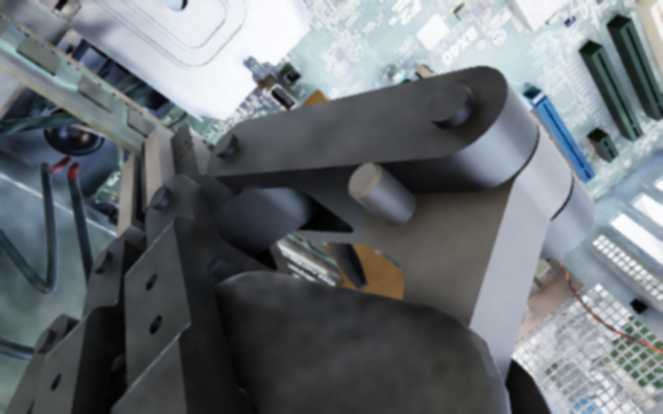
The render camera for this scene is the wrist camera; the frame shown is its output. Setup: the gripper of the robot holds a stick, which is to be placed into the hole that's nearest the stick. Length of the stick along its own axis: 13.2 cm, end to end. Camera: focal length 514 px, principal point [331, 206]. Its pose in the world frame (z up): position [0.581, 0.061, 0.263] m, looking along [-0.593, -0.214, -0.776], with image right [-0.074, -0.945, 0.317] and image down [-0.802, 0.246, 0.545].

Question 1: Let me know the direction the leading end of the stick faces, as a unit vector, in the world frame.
[-0.78, -0.62, 0.03]
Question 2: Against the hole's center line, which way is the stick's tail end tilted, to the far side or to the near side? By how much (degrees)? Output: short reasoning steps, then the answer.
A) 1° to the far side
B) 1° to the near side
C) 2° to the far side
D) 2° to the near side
If it were straight, the stick would be seen about 50° from end-on
It's seen about 52° from end-on
Its tail end leans 52 - 50 = 2° to the far side, so its leading end points to the near side
Answer: C
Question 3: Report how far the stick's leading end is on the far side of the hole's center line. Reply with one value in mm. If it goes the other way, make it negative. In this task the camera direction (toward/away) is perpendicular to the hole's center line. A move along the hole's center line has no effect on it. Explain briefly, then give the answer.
Leading end at [330, 256], hole at [344, 253]
Gap along the axis ≈ 2.6 mm
Pushed straight in, it lands at [335, 259]
Its miss has a component of 4.6 px to the far side
Scale that way ≈ 1.78 px/mm
Offset = 4.6 / 1.78 = 2.6 mm
Answer: 2.6
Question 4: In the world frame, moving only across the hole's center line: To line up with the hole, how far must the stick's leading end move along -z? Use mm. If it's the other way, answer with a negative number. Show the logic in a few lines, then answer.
Move toward the bottom of the picture ≈ -3.8 mm, along [-0.58, 0.75, 0.33]
Move to the far side ≈ -2.6 mm, along [-0.20, 0.26, -0.94]
z: -3.8 × 0.33 + -2.6 × -0.94 = 1.2 mm
Answer: -1.2
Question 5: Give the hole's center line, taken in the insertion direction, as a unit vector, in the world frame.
[-0.79, -0.61, 0.00]
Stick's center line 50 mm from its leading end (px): [225, 186]
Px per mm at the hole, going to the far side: 1.8
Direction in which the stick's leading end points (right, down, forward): [0.65, 0.49, 0.57]
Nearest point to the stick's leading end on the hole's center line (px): [340, 250]
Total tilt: 2°
